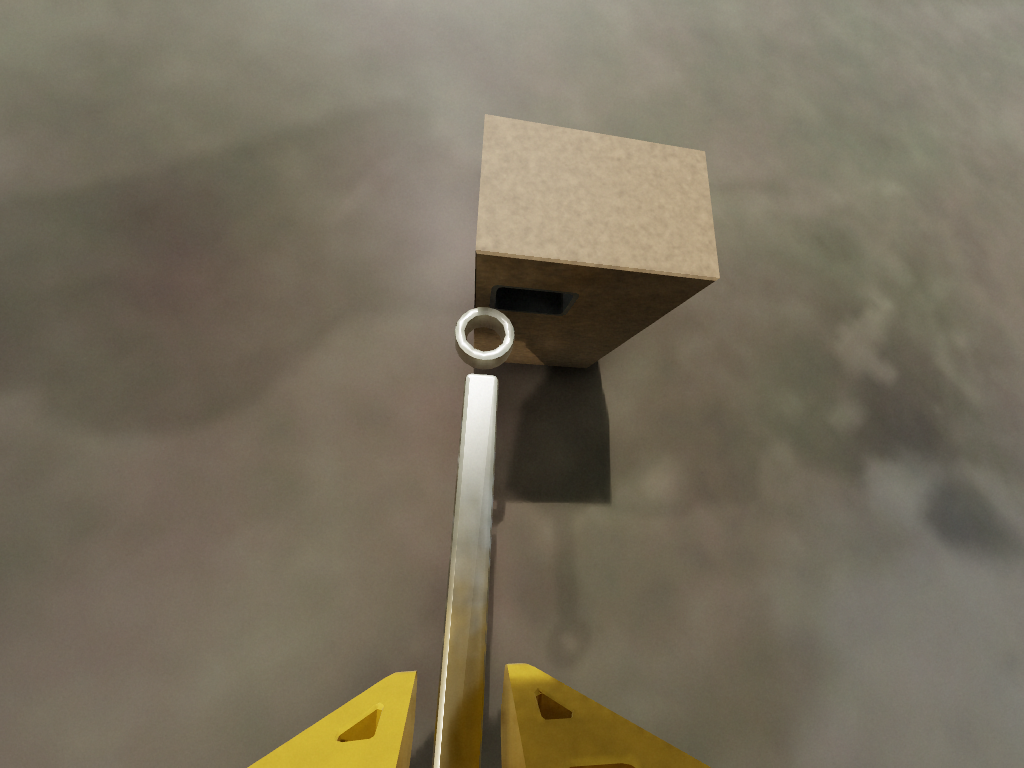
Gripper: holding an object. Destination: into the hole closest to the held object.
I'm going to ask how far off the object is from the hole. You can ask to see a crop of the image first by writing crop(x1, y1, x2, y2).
crop(260, 250, 620, 610)
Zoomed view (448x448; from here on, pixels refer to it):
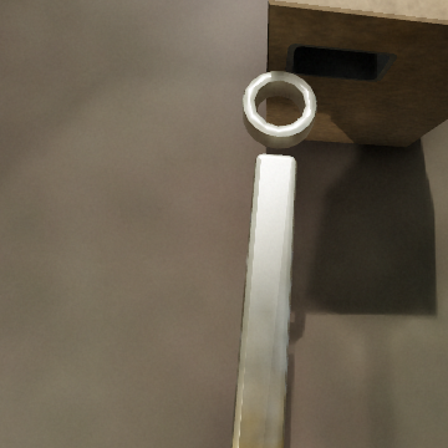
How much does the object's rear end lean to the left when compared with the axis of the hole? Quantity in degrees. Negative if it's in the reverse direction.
0
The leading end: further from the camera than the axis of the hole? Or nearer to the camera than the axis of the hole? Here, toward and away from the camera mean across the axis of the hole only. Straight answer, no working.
nearer
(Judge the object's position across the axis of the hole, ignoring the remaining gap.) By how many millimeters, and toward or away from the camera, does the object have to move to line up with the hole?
3.7 mm away from the camera.
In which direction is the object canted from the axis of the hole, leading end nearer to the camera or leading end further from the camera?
further
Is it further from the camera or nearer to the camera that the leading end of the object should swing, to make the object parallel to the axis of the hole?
nearer
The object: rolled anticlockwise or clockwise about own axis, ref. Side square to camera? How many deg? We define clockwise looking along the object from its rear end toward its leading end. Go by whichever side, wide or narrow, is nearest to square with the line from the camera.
1 deg clockwise
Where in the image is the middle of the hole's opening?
[338, 64]
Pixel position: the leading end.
[281, 78]
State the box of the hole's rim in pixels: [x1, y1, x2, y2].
[290, 45, 392, 80]
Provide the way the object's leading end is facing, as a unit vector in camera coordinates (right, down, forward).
[0.03, -0.95, 0.32]
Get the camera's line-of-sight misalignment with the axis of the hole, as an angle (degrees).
63
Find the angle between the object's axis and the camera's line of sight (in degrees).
59
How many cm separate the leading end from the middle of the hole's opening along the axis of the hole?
0.56 cm
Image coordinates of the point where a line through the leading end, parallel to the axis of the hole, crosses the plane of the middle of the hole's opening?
[282, 53]
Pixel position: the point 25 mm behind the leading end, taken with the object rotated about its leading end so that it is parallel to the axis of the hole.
[274, 196]
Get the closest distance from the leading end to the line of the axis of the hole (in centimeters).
1.28
